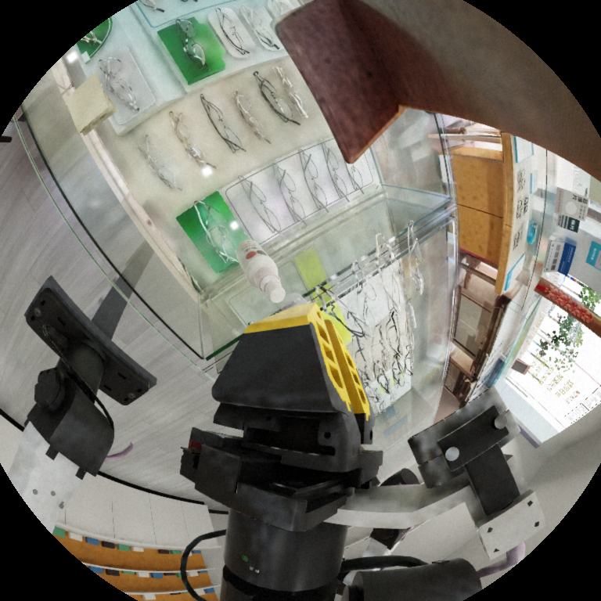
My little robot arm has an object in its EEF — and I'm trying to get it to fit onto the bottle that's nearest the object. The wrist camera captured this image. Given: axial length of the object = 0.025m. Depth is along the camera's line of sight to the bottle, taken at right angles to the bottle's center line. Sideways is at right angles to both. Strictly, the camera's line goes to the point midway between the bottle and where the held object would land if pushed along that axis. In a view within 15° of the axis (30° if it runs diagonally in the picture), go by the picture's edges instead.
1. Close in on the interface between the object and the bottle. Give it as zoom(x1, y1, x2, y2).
zoom(220, 240, 320, 340)
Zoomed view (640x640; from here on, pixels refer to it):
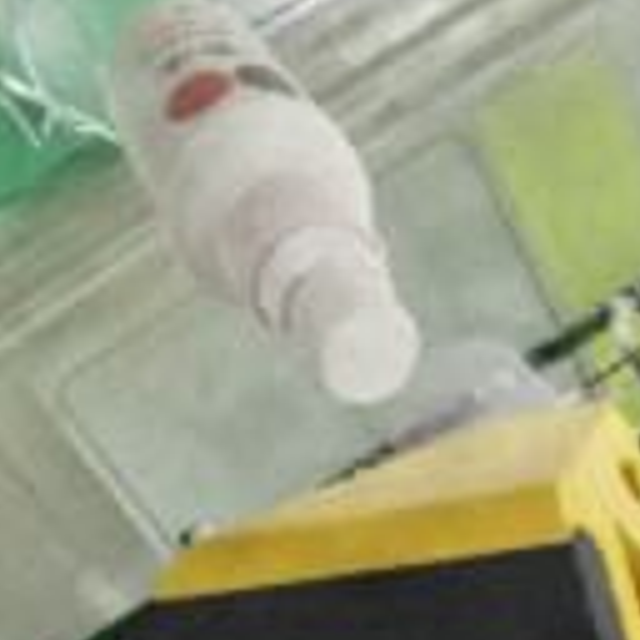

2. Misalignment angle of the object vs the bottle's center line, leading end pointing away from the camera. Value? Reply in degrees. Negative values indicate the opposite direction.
-6

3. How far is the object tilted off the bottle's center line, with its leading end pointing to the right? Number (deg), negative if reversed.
-5

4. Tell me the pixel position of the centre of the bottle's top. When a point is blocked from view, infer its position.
(369, 358)

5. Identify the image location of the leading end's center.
(459, 410)

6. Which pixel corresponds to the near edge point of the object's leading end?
(425, 359)

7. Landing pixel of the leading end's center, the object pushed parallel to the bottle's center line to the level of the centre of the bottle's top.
(402, 333)

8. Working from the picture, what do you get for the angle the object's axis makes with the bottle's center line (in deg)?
8°
